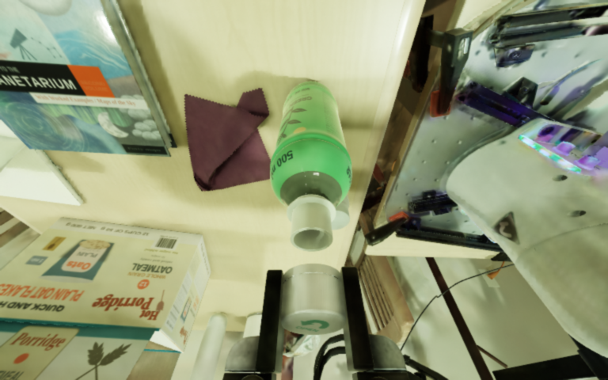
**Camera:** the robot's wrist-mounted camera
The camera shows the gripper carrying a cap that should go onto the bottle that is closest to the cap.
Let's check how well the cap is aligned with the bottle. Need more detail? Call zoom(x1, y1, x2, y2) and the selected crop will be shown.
zoom(240, 200, 410, 370)
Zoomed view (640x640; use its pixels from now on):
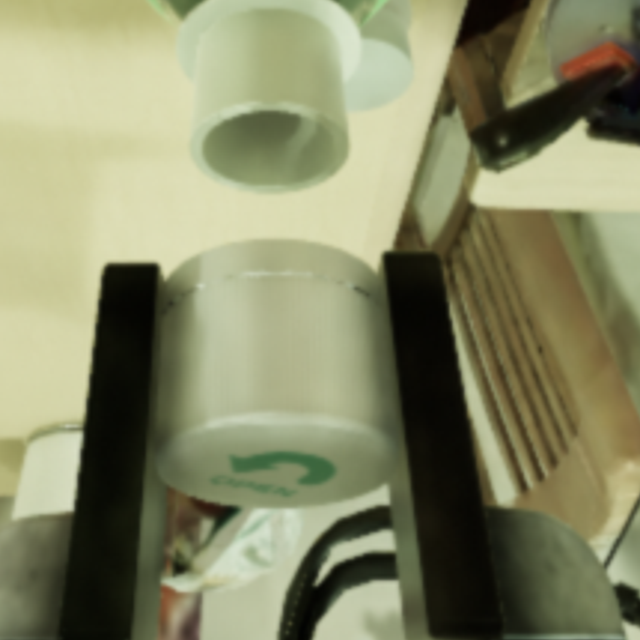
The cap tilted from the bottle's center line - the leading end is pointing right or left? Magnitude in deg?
1° left
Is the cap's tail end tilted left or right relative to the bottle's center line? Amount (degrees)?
1° right
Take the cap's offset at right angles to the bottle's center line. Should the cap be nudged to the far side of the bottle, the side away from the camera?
No
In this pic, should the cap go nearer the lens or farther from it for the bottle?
Nearer
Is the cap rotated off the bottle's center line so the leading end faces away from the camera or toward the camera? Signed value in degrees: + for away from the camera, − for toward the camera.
3
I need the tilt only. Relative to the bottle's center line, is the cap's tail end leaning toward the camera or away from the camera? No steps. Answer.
toward
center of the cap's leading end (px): (272, 298)
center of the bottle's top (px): (269, 152)
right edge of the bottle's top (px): (350, 152)
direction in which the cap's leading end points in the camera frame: [0.00, -0.63, 0.77]
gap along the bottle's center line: 21.7 mm
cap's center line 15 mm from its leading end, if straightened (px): (274, 419)
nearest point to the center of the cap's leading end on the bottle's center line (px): (270, 290)
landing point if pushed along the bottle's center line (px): (271, 160)
